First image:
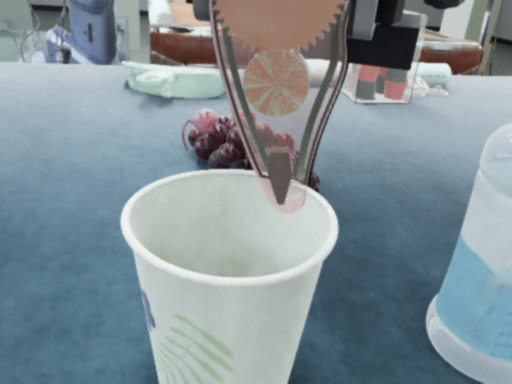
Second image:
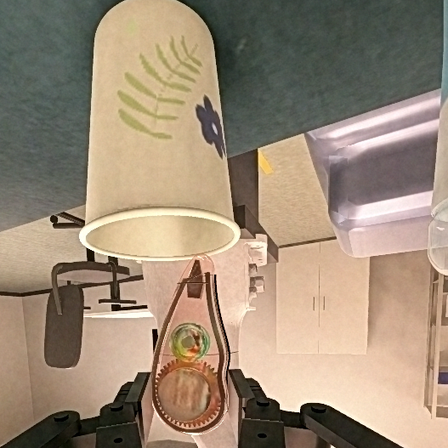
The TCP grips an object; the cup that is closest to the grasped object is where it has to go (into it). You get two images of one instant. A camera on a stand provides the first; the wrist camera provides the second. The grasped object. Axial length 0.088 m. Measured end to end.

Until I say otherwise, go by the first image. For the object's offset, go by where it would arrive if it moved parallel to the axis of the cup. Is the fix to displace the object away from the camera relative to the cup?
Yes
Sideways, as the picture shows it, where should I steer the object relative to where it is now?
Further left
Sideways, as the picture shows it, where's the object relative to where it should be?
Too far right
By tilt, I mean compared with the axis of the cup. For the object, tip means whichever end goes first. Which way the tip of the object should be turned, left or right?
It should be turned to the left.
